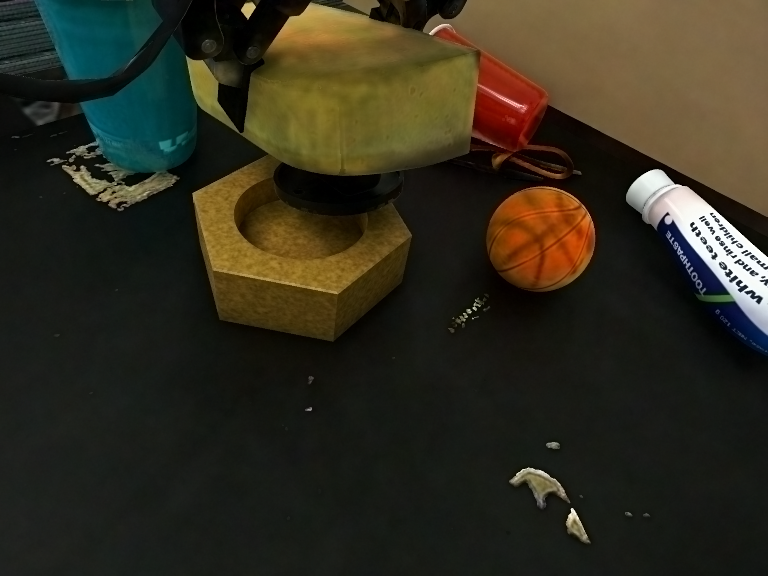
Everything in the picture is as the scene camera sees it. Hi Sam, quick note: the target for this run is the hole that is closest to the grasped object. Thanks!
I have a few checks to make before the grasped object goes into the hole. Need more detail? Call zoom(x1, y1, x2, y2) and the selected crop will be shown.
zoom(140, 0, 510, 370)
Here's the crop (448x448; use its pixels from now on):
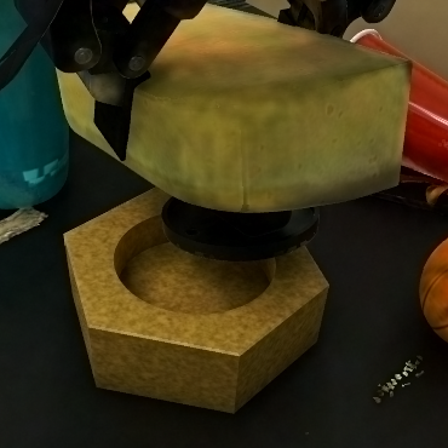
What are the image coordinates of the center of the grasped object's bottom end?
(241, 223)
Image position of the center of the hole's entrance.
(196, 258)
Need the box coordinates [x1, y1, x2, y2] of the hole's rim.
[113, 210, 275, 314]
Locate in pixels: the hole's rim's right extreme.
(275, 264)
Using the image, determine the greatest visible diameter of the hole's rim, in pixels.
162 px
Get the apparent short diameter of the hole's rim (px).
103 px
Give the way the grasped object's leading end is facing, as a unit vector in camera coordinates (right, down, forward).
[-0.01, 0.80, 0.60]
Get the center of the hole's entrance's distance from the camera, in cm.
30.4 cm
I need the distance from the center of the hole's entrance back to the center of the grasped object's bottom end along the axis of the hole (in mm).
13.1 mm
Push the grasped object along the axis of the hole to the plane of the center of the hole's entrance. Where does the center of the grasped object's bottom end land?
(239, 246)
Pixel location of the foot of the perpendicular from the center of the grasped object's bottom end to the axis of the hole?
(196, 234)
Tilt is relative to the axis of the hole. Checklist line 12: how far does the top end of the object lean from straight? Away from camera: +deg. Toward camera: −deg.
10°
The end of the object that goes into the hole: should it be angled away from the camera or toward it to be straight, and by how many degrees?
Away from the camera, 10°
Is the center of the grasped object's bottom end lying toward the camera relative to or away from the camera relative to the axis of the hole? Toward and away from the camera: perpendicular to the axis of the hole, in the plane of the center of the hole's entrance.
away
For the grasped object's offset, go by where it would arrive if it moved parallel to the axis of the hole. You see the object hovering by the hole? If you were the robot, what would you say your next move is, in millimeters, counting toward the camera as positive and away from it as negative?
+10.5 mm
